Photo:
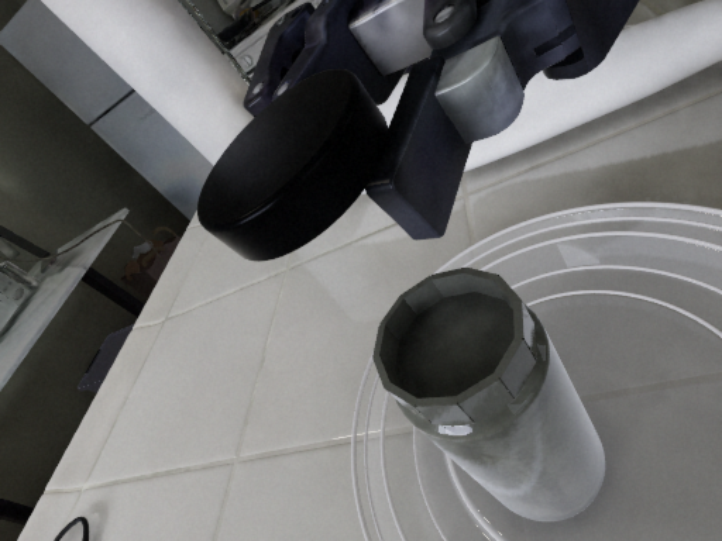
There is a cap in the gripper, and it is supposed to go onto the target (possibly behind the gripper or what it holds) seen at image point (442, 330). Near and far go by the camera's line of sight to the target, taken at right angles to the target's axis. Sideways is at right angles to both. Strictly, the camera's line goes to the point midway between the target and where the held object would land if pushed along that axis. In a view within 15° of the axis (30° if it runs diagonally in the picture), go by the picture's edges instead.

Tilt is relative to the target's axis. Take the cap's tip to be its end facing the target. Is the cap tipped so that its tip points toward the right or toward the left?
Its tip points toward the right.
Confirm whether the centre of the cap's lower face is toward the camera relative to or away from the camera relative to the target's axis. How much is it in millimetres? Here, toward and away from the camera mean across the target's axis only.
away, 23.6 mm
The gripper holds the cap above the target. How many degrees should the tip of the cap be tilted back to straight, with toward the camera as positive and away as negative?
+3°
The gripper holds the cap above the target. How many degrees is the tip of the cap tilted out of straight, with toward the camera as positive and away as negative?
-3°
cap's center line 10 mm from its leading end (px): (275, 149)
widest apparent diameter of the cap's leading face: 200 px
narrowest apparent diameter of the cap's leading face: 87 px
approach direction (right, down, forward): [0.53, 0.61, 0.59]
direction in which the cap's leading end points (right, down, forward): [0.57, 0.54, 0.62]
